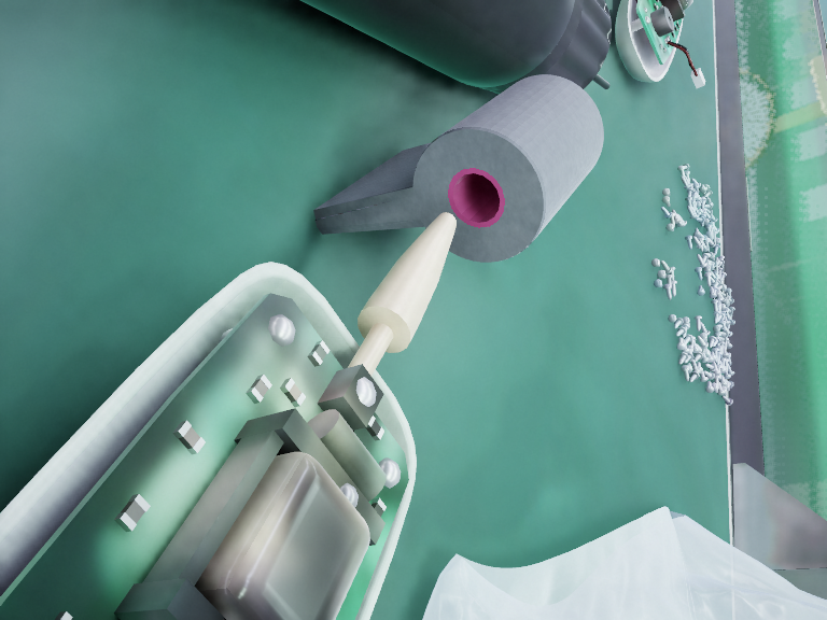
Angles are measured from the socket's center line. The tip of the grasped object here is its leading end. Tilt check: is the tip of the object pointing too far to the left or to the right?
left
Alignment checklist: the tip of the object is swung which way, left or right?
left
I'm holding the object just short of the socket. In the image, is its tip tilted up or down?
Up
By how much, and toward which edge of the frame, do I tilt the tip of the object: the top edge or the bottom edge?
8.0° toward the bottom edge
